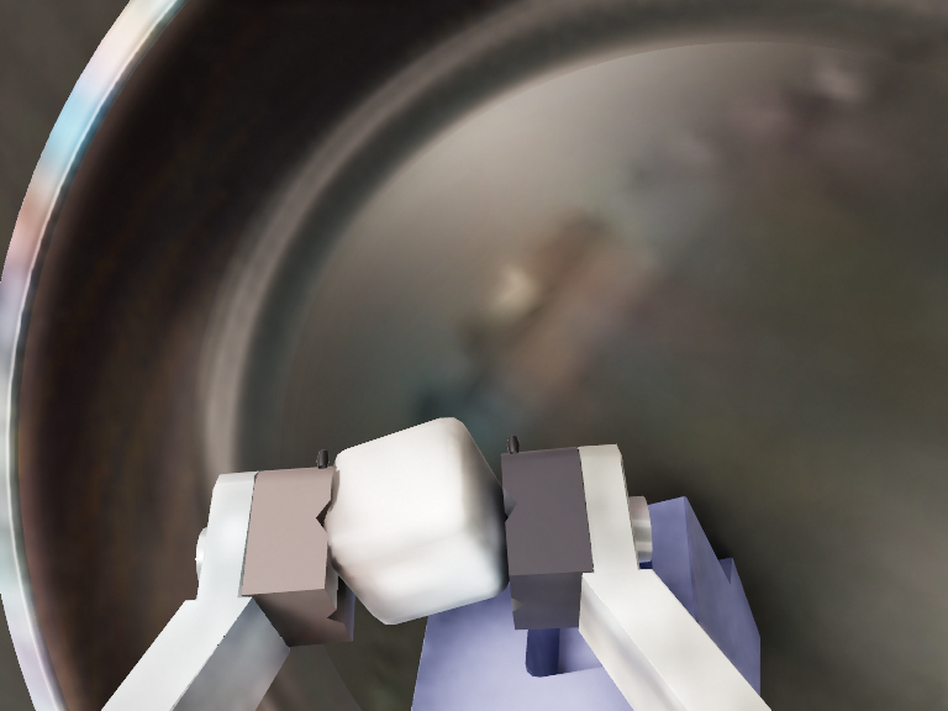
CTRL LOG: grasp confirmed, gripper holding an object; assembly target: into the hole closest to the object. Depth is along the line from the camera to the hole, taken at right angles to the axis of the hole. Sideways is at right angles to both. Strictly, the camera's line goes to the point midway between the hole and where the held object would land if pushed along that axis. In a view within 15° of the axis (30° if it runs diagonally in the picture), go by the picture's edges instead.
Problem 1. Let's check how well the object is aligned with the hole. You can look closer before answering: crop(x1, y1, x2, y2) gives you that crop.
crop(290, 251, 750, 711)
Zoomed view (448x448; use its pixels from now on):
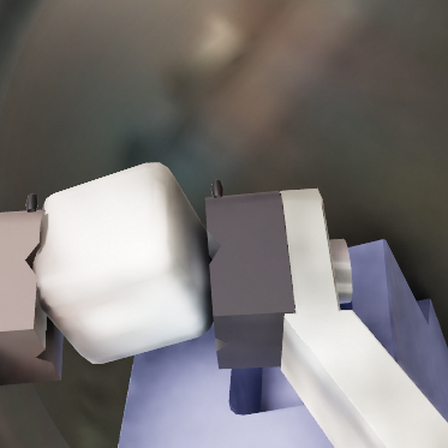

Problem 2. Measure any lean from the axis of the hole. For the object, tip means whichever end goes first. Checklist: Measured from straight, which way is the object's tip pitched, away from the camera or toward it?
The tip is pitched 5° away from the camera.

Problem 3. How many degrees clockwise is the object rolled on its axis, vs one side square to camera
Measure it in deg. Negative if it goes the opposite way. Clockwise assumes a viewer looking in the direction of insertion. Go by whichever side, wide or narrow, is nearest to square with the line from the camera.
27

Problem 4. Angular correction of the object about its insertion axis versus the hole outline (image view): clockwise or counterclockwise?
clockwise

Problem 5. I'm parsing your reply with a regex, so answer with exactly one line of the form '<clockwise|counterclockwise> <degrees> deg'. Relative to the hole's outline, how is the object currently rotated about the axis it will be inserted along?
counterclockwise 7 deg

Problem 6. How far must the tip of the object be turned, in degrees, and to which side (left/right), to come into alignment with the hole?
2 degrees, right

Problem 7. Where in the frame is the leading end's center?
(155, 303)

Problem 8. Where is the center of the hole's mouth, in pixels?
(291, 349)

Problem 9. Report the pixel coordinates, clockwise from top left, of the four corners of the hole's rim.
(235, 309), (351, 284), (357, 396), (227, 418)

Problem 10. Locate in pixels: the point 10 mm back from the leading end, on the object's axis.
(123, 258)

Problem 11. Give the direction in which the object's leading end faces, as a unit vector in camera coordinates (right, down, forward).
[0.39, 0.71, 0.58]

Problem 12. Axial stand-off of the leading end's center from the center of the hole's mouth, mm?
19.9 mm

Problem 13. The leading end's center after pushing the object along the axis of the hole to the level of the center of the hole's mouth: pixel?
(217, 385)

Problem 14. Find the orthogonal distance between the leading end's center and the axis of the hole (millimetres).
12.1
